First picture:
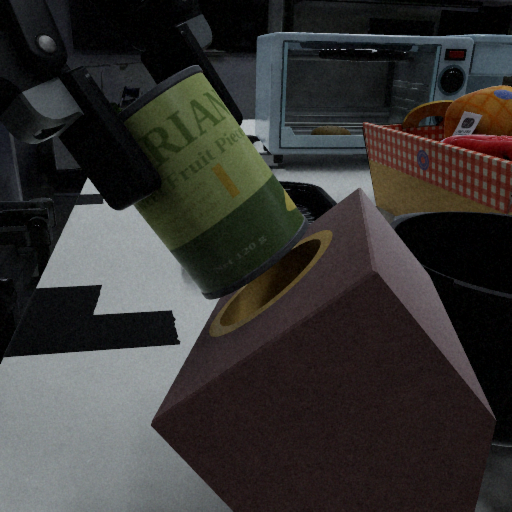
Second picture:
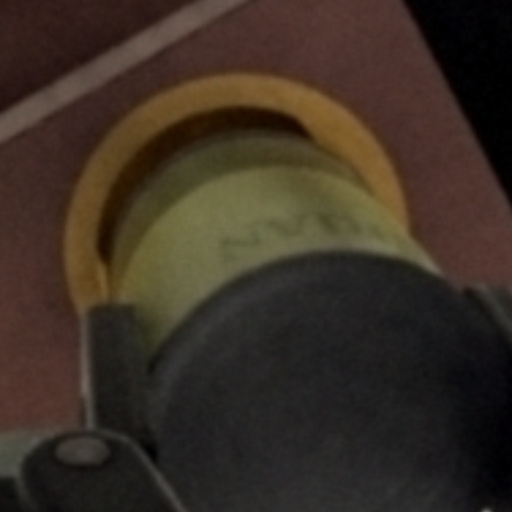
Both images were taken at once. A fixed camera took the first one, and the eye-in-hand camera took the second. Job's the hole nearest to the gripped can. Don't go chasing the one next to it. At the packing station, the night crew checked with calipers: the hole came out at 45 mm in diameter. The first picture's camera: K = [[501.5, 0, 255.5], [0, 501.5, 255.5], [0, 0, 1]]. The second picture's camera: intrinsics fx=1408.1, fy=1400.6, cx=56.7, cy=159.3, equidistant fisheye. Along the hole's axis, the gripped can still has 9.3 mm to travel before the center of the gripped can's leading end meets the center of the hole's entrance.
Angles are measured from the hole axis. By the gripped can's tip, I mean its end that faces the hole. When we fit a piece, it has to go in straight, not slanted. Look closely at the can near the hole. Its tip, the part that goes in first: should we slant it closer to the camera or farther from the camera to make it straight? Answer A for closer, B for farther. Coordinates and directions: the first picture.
A
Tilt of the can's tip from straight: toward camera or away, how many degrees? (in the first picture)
Away, 4.0°
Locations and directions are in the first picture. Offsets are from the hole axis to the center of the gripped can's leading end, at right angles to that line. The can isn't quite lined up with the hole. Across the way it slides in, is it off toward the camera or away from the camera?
toward
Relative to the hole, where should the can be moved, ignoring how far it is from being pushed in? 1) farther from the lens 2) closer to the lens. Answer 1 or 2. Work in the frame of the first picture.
1
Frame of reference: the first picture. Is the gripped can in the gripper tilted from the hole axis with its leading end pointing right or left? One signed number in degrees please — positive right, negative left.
-3.5
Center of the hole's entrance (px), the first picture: [269, 281]
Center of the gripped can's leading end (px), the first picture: [255, 258]
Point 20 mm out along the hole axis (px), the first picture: [232, 237]
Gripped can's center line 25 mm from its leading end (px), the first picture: [212, 199]
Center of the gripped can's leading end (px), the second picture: [251, 271]
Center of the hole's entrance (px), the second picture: [239, 247]
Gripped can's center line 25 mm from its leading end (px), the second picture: [278, 328]
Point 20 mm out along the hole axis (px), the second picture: [258, 276]
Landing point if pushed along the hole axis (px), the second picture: [243, 258]
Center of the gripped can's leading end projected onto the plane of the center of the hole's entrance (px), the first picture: [273, 278]
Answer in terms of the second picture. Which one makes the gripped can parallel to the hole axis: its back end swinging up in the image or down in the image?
Up
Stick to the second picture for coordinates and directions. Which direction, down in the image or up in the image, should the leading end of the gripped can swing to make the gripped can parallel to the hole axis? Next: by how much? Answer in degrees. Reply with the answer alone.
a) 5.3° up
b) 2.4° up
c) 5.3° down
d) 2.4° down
c
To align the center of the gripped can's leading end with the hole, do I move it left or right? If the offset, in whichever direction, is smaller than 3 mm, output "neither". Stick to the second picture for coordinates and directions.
neither
